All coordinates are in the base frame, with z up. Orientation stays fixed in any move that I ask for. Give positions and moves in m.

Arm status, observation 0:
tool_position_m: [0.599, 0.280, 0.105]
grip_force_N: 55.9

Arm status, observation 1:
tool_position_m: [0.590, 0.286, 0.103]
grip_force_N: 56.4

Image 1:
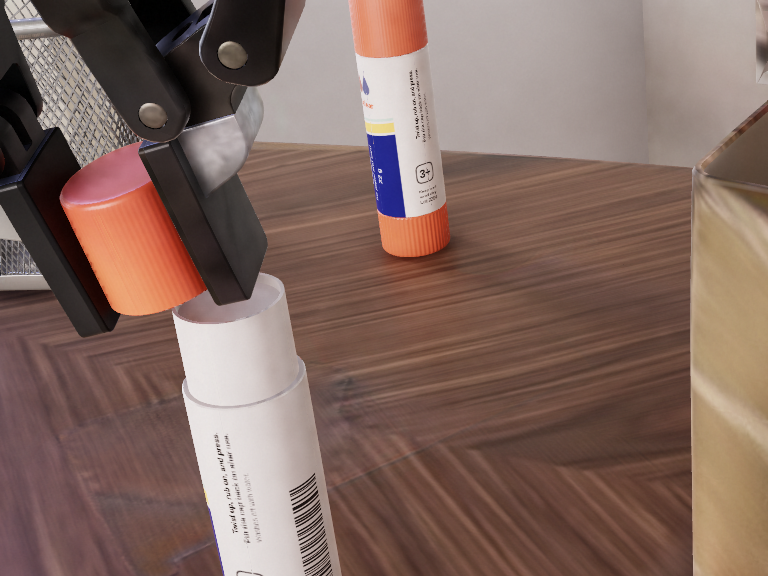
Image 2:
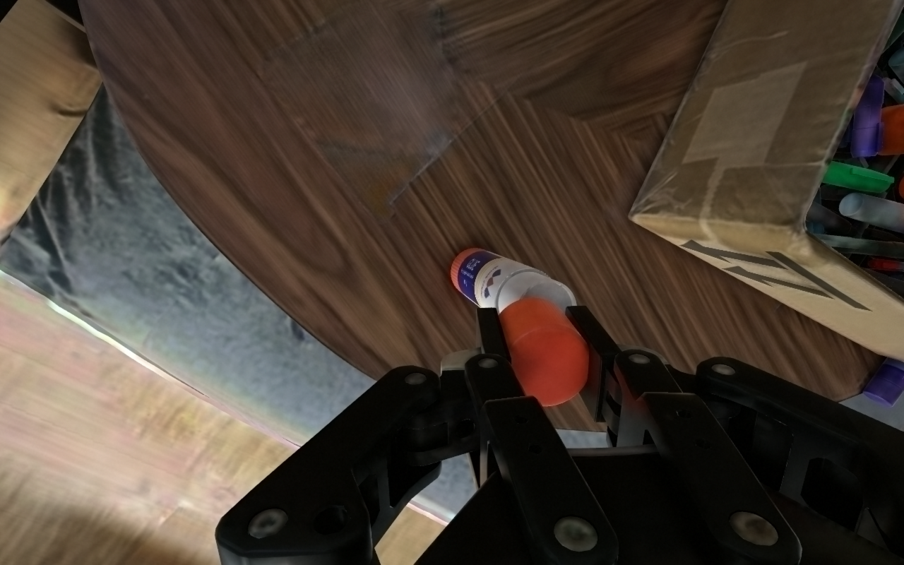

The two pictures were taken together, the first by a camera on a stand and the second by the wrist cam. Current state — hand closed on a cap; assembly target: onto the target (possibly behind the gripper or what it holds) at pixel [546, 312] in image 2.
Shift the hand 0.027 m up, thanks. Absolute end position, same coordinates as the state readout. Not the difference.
[0.590, 0.286, 0.130]
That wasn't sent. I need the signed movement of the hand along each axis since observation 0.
[-0.009, 0.006, -0.002]
